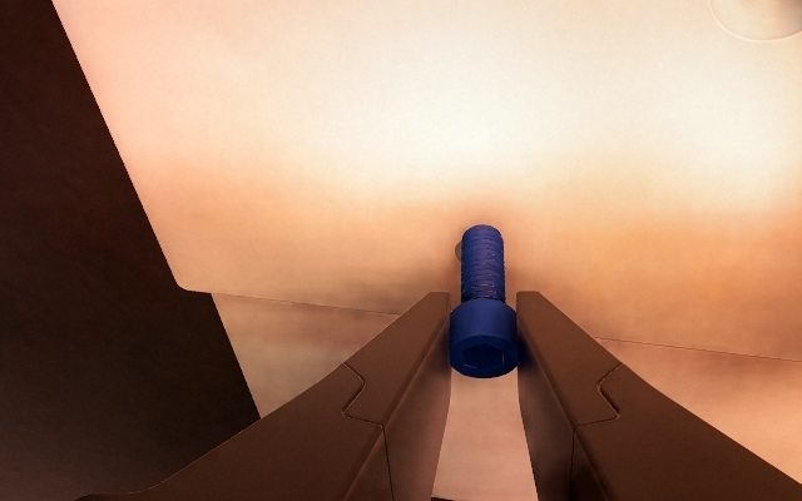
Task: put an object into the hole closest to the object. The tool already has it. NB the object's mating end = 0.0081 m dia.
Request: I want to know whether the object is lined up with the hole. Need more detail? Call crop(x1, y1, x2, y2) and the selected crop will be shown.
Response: crop(360, 140, 610, 390)
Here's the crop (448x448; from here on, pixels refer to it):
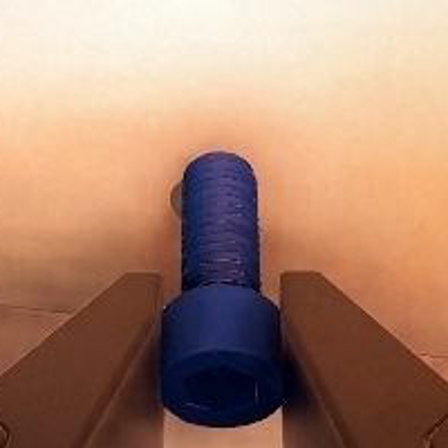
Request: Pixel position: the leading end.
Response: [219, 178]
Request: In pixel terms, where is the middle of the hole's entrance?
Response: [209, 205]
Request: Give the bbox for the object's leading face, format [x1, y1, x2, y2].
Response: [182, 151, 257, 204]
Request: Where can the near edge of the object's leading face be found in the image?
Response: [225, 151]
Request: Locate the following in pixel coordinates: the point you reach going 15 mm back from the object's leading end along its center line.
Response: [220, 282]
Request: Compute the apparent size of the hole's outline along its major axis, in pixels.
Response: 78
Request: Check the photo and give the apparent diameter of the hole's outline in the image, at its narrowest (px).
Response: 55
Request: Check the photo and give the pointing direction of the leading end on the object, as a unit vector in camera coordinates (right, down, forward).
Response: [0.07, -0.71, 0.70]
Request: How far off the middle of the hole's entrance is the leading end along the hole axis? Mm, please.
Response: 2.7 mm
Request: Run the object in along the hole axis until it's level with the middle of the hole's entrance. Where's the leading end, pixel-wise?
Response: [223, 161]
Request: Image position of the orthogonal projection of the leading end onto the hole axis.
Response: [205, 221]
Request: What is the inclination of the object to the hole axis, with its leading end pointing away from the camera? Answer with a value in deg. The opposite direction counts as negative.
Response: 1
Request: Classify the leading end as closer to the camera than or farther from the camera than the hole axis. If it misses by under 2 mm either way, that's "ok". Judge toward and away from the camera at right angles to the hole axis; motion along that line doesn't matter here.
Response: closer
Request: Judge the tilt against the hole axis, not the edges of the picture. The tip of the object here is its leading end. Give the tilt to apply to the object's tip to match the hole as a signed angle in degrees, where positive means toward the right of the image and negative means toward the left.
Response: +10°
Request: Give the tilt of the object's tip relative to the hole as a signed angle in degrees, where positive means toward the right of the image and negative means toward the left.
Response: -10°
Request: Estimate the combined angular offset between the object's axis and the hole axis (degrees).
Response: 10
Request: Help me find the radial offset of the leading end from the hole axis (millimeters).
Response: 7.2
